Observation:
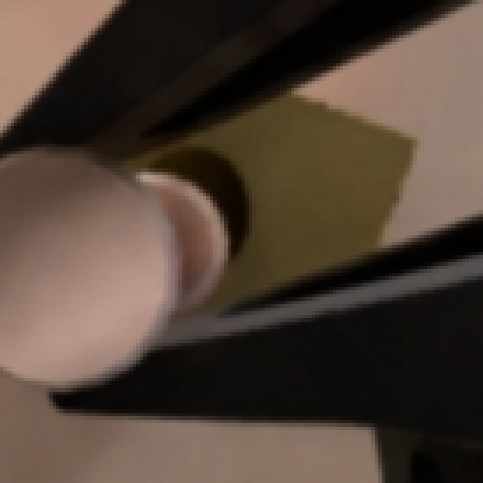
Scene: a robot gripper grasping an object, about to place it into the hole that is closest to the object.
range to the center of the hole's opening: 13.7 cm
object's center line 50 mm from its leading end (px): [60, 267]
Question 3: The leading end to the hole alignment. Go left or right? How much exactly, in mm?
right, 1.1 mm
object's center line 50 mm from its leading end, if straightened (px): [63, 276]
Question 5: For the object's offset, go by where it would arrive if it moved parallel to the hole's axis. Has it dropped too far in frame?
Yes
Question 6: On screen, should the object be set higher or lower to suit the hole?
higher
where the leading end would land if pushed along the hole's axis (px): [165, 243]
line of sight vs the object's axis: 8.3°
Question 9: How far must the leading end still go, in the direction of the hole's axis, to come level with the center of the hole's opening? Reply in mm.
Unclear when looking along the axis: probably 6 to 20 mm. A look from the side would help.
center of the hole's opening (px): [174, 212]
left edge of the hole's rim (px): [99, 213]
